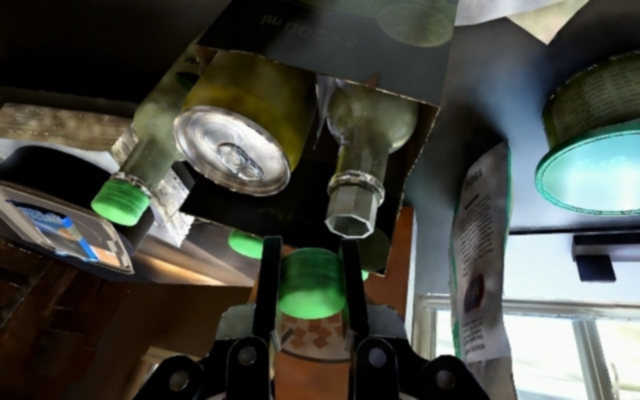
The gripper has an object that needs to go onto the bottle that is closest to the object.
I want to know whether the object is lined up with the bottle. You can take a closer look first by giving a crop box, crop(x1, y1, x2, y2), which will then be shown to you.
crop(250, 180, 420, 350)
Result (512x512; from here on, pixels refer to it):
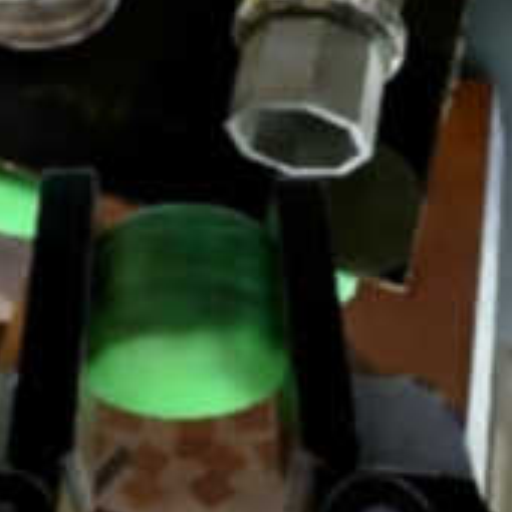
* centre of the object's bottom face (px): (183, 253)
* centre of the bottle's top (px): (297, 141)
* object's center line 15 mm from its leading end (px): (184, 361)
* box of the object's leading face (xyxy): [86, 197, 280, 301]
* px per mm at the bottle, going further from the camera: 3.5
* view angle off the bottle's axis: 61°
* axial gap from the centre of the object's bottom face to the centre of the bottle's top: 19.0 mm
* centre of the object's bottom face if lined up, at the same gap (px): (271, 268)
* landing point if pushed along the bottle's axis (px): (215, 129)
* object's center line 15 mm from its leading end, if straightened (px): (154, 366)
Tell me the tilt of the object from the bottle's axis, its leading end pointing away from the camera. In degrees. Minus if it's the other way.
11
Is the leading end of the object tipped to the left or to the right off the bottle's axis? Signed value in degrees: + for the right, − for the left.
-13
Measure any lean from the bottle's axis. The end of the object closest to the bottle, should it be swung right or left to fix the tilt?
It should be swung right.
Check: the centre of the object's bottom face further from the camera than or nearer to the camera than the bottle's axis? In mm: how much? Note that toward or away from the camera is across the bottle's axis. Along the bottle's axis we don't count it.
further, 2.1 mm
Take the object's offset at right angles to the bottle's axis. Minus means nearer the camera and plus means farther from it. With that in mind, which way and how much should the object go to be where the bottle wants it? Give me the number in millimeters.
-2.1 mm
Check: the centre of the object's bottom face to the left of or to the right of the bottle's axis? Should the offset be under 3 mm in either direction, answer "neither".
left
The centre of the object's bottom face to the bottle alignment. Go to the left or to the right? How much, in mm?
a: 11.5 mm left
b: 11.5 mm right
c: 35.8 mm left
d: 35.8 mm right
b
